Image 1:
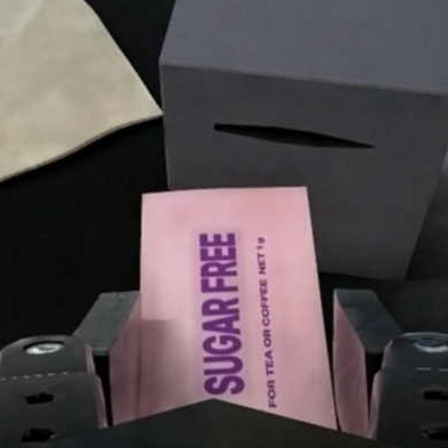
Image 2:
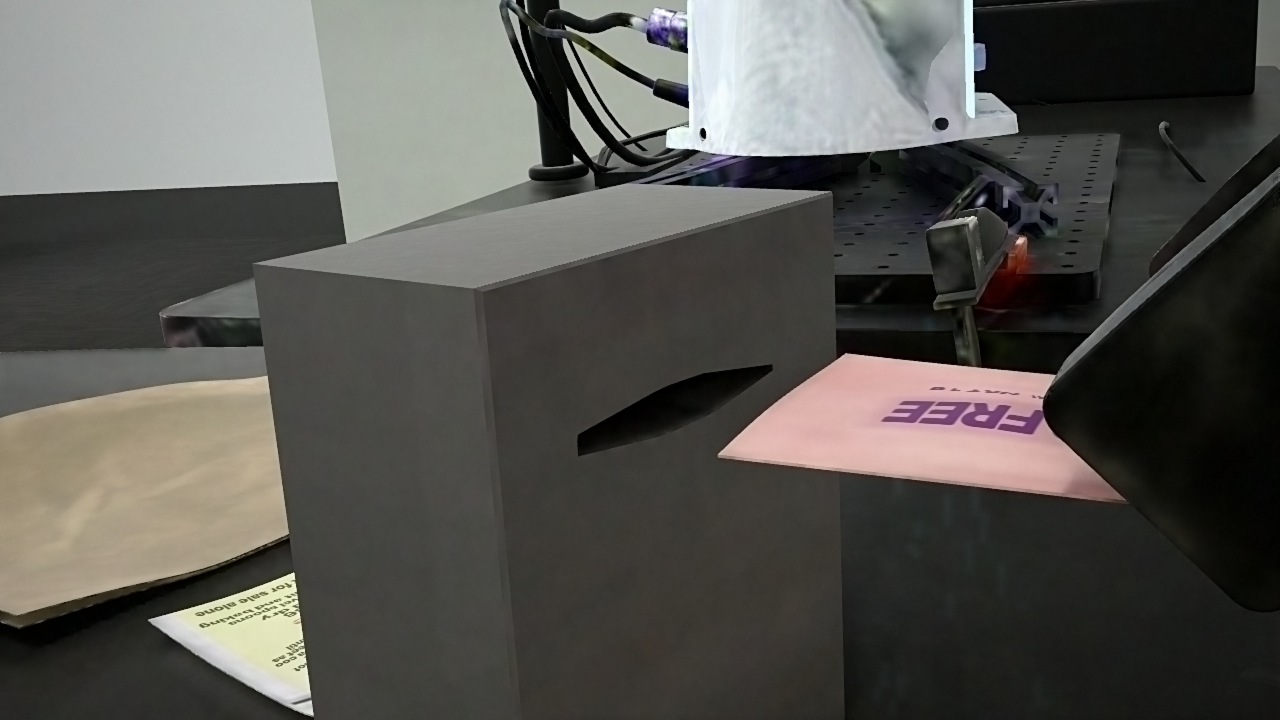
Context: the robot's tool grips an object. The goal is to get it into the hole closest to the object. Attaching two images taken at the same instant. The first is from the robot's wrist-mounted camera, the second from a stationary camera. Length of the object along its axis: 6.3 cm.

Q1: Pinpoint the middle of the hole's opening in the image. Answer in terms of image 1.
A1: [293, 137]

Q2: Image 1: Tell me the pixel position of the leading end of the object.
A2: [224, 188]

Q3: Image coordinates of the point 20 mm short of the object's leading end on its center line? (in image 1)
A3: [228, 272]

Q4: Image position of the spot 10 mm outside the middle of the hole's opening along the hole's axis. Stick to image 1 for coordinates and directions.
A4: [289, 170]

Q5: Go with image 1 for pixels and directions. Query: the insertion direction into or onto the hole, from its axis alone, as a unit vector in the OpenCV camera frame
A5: [0.15, -0.75, 0.65]

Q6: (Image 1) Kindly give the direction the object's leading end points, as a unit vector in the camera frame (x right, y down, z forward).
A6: [-0.04, -0.78, 0.63]

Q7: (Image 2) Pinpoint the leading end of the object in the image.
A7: [786, 397]

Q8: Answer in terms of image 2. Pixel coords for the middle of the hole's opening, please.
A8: [684, 403]

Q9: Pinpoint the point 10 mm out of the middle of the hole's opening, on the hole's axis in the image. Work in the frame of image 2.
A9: [755, 415]

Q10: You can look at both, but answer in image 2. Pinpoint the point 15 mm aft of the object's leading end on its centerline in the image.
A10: [937, 415]

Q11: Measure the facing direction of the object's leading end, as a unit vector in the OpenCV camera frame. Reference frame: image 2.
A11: [-0.88, -0.10, 0.46]

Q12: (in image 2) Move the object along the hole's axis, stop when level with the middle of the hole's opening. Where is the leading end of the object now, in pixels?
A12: [608, 369]

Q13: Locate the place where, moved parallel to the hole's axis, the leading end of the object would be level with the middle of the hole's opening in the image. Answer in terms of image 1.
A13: [238, 110]

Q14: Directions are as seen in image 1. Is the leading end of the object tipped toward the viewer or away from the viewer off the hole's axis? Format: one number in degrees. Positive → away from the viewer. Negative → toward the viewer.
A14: -2

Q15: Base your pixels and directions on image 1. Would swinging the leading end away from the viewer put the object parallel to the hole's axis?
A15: yes

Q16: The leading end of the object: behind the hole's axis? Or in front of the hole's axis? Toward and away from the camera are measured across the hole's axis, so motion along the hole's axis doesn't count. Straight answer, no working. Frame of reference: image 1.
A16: in front

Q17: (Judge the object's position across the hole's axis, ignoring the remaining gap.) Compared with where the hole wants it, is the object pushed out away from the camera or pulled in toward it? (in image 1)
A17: Pulled in

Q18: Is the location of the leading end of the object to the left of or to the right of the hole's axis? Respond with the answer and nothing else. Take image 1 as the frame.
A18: left

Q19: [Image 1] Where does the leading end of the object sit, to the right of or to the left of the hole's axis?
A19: left

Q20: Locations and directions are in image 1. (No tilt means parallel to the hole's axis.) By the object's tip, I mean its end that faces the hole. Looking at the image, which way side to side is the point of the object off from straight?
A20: Left

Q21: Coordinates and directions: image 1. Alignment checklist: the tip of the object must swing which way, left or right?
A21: right
